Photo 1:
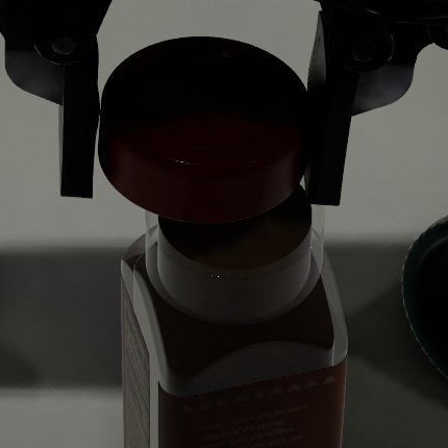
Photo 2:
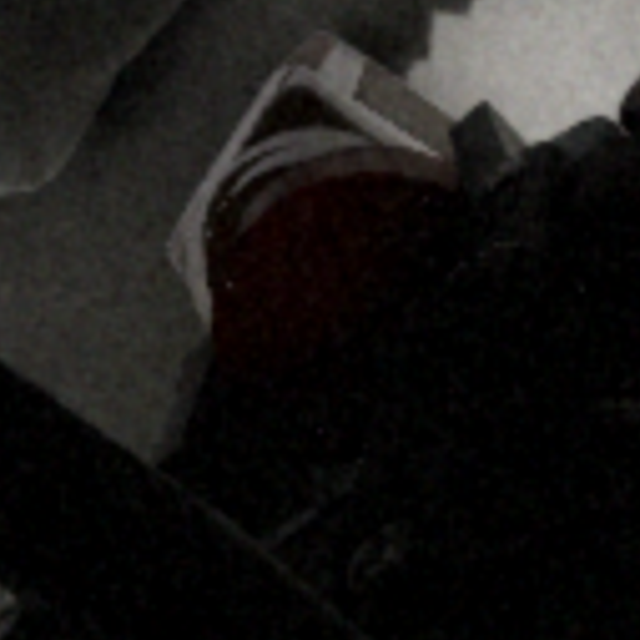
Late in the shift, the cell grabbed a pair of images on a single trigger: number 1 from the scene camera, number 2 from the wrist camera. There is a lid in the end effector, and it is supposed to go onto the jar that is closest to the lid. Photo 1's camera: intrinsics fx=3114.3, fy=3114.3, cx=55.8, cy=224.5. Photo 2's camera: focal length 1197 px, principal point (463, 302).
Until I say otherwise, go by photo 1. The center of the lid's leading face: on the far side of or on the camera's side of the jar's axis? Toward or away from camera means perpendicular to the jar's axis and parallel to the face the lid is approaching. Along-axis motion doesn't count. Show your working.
Photo 1: leading end at (202, 153), jar at (235, 212)
Photo 2: leading end at (375, 292), jar at (311, 268)
Let g be the gap along the axis, d the offset away from photo 1's camera, and s the offset to the right in photo 1
s ≈ -7.1 mm
In photo 1 it looks 12.3 mm out along the axis: 0.68 g + 0.73 d + 0.01 s = 12.3
In photo 2 it looks 9.7 mm across the axis (right is positive): 0.83 d - 0.56 s = 9.7
Solving: g = 10.8 mm, d = 6.9 mm
Final answer: Far side
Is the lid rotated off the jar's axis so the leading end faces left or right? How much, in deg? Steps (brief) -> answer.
Leading end at (202, 153)
10 mm back along its center line: (205, 117)
If it were straight, that would be at (202, 120)
The difference has a component of 2.6 px right
At about 4.78 px/mm, that's 2.6 / 4.78 = 0.5 mm
Its back end leans asin(0.5 / 10) = 3° that way, so its leading end points left
Final answer: Left, 3 deg
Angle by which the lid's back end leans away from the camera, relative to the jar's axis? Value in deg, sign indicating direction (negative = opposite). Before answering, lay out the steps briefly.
Leading end at (202, 153)
10 mm back along its center line: (205, 117)
If it were straight, that would be at (202, 120)
The difference has a component of 2.4 px away from the camera
At about 3.39 px/mm, that's 2.4 / 3.39 = 0.7 mm
Its back end leans asin(0.7 / 10) = 4° that way, so its leading end points towards the camera
Final answer: 4
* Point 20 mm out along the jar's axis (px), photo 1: (236, 146)
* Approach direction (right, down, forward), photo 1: [0.03, 0.68, 0.73]
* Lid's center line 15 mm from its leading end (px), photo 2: (374, 334)
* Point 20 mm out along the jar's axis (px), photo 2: (301, 307)
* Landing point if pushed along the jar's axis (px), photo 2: (377, 272)
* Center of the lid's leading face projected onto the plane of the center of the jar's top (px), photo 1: (202, 188)
